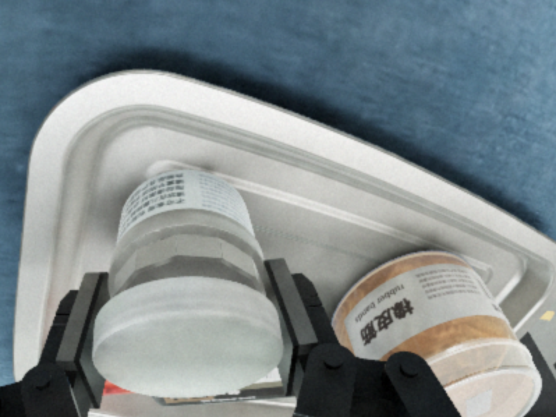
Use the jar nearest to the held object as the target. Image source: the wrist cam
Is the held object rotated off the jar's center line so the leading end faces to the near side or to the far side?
near side

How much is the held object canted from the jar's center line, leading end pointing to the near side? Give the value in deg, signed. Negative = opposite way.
+11.8

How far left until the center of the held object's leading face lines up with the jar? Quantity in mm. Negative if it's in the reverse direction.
-1

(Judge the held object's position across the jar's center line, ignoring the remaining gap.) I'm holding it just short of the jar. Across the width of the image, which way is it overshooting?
To the left.

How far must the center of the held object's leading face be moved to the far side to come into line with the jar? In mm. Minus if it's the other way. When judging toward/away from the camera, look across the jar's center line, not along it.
0
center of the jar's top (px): (189, 316)
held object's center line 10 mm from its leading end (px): (188, 362)
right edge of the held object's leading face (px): (277, 325)
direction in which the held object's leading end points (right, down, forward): [-0.07, -0.84, 0.53]
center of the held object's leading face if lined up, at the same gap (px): (190, 330)
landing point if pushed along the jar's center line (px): (186, 316)
